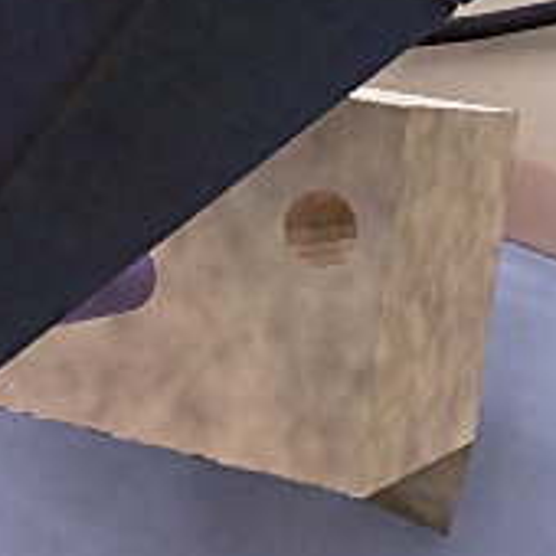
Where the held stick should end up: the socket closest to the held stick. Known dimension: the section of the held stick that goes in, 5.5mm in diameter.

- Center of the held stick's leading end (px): (130, 271)
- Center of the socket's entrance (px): (320, 230)
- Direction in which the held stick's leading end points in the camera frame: [0.33, -0.12, 0.94]
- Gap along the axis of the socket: 26 mm
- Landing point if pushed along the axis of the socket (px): (310, 246)
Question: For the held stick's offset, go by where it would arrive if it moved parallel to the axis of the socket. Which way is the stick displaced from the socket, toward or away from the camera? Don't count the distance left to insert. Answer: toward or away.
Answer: away
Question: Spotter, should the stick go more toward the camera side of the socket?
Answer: Yes
